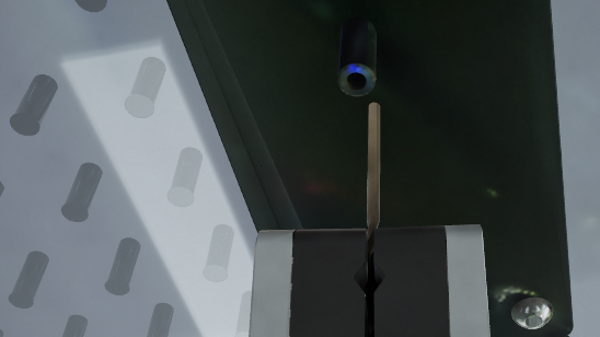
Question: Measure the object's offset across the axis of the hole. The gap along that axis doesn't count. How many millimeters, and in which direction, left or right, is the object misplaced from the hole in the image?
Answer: 3.2 mm, right
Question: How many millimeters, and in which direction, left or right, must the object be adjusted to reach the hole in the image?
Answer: 3.2 mm, left
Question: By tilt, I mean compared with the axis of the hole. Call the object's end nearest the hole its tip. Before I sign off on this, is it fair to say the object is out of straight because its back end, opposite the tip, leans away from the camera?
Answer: Yes
